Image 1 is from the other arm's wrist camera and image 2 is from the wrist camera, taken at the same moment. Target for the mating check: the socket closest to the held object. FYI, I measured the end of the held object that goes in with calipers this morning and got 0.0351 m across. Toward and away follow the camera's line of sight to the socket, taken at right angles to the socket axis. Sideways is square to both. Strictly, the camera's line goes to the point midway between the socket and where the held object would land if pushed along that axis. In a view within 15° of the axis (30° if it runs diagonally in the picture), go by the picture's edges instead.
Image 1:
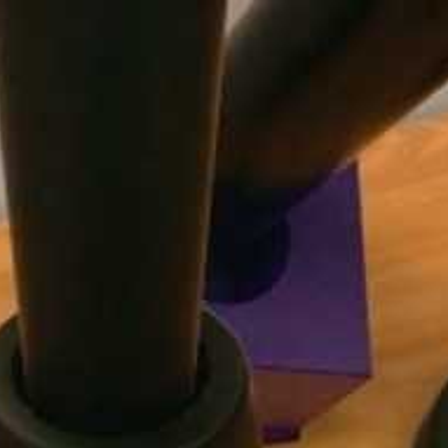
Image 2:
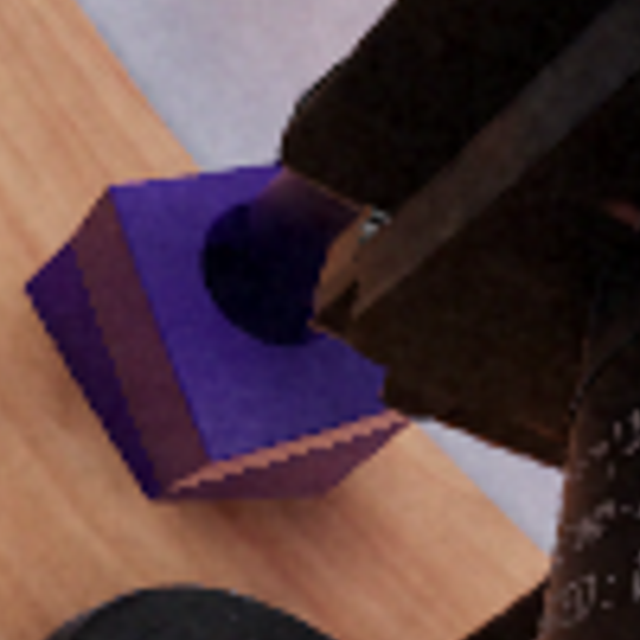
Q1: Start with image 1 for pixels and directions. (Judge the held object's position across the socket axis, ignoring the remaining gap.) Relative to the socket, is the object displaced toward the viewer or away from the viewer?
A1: Away from the viewer
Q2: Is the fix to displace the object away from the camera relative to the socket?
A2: No
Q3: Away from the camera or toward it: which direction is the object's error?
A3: Away from the camera.
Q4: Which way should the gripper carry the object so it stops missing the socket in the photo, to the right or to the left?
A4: It should carry it to the right.
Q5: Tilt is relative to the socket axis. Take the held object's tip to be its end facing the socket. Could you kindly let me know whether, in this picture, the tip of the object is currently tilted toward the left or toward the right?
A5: The tip is tilted toward the left.
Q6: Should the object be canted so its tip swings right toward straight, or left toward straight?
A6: Right
